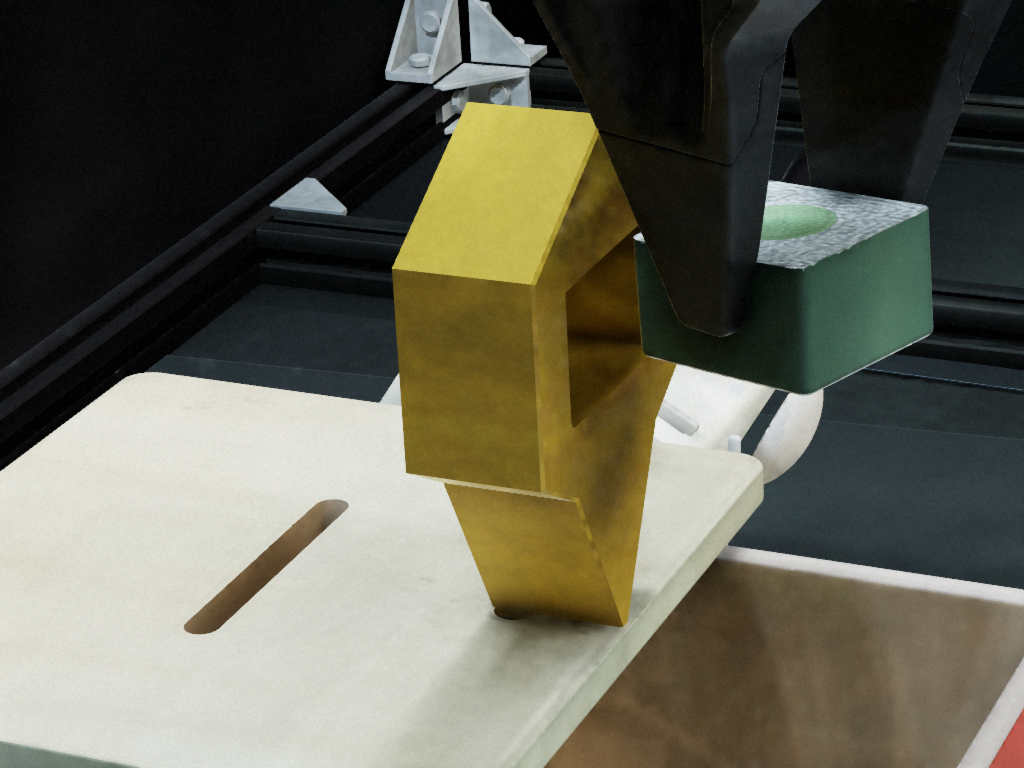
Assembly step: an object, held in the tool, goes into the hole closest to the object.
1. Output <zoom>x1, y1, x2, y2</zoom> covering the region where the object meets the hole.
<zoom>480, 0, 970, 490</zoom>
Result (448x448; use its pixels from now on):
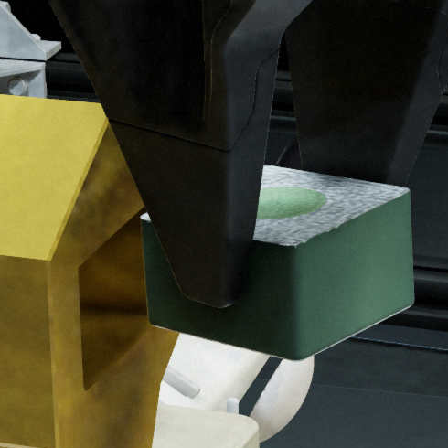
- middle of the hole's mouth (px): (121, 292)
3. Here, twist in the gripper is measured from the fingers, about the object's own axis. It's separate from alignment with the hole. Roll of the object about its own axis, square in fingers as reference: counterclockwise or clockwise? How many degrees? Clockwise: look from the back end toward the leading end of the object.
5.5° counterclockwise
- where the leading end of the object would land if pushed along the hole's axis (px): (123, 235)
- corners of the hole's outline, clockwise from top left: (77, 266), (158, 193), (162, 316), (83, 395)
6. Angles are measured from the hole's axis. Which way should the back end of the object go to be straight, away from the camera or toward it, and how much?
Away from the camera, 18.4 degrees.
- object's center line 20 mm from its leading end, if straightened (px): (301, 255)
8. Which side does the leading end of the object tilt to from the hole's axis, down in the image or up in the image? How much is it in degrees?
4.1° up
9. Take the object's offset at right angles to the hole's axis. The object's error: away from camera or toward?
Toward the camera.
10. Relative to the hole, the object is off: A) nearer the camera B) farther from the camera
A
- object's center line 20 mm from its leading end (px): (284, 260)
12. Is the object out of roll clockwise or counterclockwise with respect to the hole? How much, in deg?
1.1° clockwise
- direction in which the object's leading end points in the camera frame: [-0.73, -0.18, 0.66]
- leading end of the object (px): (201, 243)
